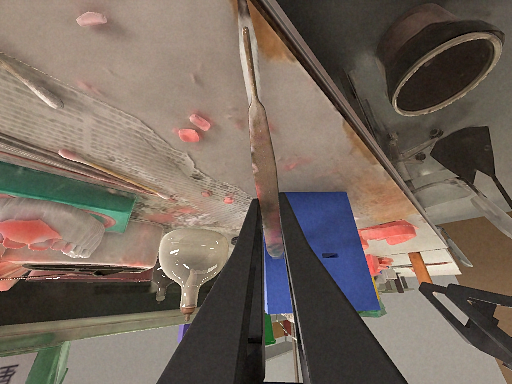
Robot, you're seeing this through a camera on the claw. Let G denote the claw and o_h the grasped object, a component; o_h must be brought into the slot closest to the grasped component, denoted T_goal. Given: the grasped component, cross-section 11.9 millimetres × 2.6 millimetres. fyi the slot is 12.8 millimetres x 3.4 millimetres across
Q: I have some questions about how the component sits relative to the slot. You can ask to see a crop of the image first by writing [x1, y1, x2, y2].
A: [230, 190, 330, 290]
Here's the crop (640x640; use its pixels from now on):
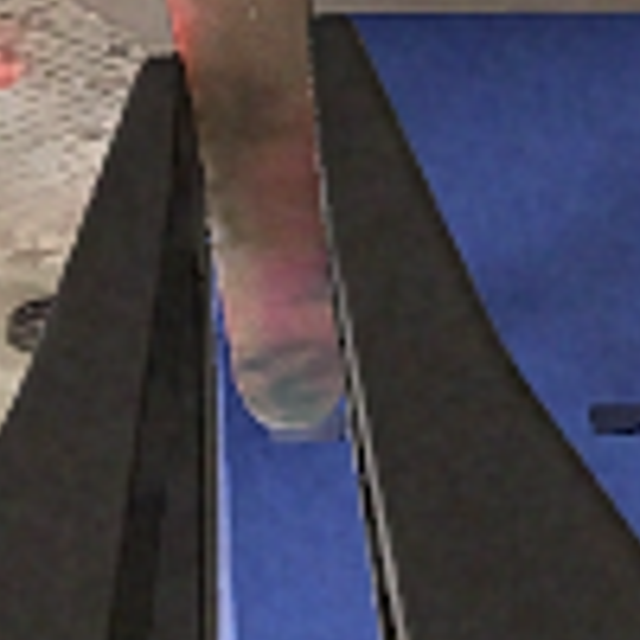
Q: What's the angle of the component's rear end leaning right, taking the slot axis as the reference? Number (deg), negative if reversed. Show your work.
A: Leading end at (296, 421)
50 mm back along its center line: (258, 140)
If it were straight, that would be at (381, 322)
The difference has a component of 104.3 px left
At about 12.12 px/mm, that's 104.3 / 12.12 = 8.6 mm
Its rear end leans asin(8.6 / 50) = 10° that way, so its leading end points right
Answer: -10
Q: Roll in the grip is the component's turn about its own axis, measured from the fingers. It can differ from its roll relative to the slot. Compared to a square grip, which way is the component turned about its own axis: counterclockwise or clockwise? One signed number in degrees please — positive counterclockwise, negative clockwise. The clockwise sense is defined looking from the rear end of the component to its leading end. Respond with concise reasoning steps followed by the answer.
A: Across its leading end, its midline runs from (269, 423) to (323, 420)
Square in the fingers, that would run from (269, 423) to (323, 420)
So it's rolled about 0°
Answer: 0
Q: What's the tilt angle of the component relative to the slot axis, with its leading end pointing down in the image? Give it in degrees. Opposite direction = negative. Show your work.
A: Leading end at (296, 421)
50 mm back along its center line: (258, 140)
If it were straight, that would be at (381, 322)
The difference has a component of 193.9 px up in the image
At about 11.84 px/mm, that's 193.9 / 11.84 = 16.4 mm
Its rear end leans asin(16.4 / 50) = 19° that way, so its leading end points down in the image
Answer: 19
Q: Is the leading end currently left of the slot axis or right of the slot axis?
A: Left
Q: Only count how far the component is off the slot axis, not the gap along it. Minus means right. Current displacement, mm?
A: 3.6 mm
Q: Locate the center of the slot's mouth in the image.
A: (321, 426)
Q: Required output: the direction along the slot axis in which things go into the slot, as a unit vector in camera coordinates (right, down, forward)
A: [-0.03, 0.47, 0.88]
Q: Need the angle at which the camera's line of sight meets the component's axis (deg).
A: 28°
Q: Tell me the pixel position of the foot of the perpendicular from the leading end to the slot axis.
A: (327, 421)
